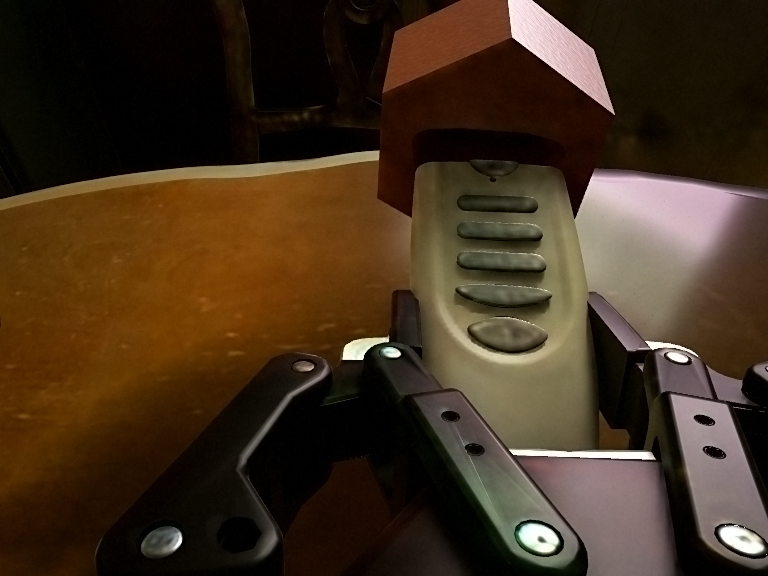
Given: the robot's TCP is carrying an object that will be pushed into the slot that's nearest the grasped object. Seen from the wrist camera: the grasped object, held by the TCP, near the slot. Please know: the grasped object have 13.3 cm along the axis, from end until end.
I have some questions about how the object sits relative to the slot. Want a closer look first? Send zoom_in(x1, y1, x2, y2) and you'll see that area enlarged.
zoom_in(250, 60, 680, 490)
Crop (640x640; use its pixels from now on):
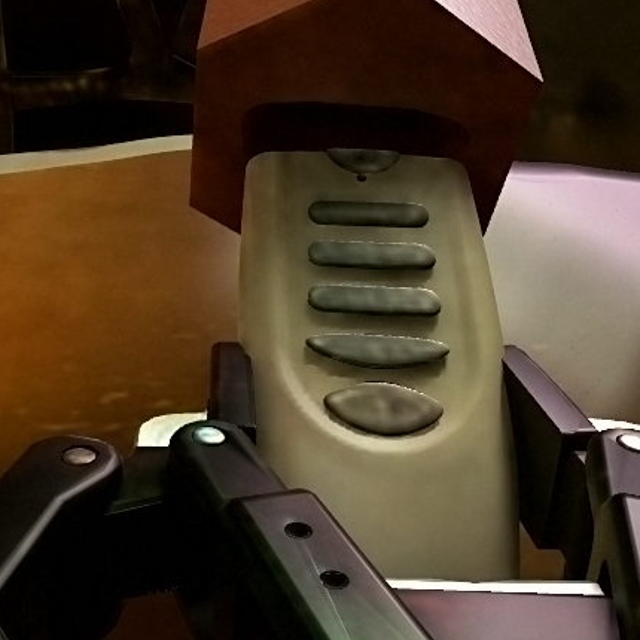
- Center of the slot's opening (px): (351, 151)
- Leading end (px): (351, 179)
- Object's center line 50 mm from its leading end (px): (366, 375)
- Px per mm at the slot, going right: 4.4
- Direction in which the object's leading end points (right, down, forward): [0.03, -0.86, 0.51]
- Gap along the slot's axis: 10 mm
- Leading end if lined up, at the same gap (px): (351, 176)
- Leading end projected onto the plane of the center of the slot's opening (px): (350, 154)

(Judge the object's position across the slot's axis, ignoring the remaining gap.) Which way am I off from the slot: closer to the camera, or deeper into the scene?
Deeper into the scene.

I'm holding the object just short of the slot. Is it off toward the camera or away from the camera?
It's off away from the camera.

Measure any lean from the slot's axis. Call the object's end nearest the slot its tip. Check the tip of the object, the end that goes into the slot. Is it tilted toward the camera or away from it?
Toward the camera

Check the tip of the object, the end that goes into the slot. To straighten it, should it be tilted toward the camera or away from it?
Away from it

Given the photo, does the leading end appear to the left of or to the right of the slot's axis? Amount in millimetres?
0 mm

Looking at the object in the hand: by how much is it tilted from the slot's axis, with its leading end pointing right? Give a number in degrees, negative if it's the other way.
-2

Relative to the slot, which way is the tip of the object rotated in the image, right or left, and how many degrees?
Left, 2 degrees
